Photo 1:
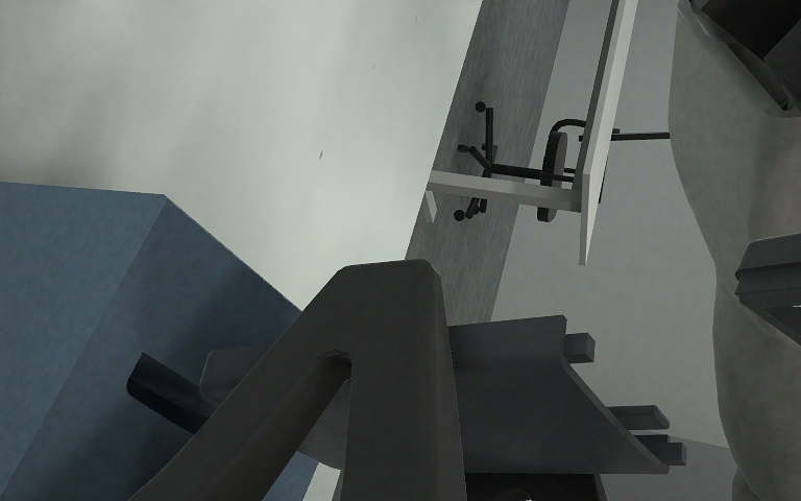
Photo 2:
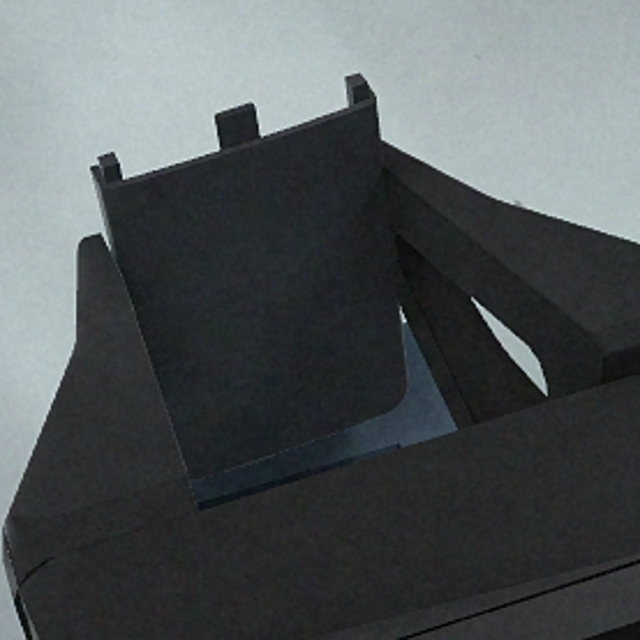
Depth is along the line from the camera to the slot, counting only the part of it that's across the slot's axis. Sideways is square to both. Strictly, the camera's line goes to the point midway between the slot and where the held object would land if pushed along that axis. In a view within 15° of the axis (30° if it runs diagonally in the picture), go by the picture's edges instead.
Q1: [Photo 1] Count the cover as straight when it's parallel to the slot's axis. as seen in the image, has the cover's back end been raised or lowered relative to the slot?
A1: it's been raised.

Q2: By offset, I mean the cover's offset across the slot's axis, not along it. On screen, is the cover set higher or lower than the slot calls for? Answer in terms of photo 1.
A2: higher

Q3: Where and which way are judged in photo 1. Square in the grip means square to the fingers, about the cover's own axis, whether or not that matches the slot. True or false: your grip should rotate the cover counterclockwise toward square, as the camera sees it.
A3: False

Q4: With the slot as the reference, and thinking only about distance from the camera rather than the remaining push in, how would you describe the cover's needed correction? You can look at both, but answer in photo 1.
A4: Closer to the camera

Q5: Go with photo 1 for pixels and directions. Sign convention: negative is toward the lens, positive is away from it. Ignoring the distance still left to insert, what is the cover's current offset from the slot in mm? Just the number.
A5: 1
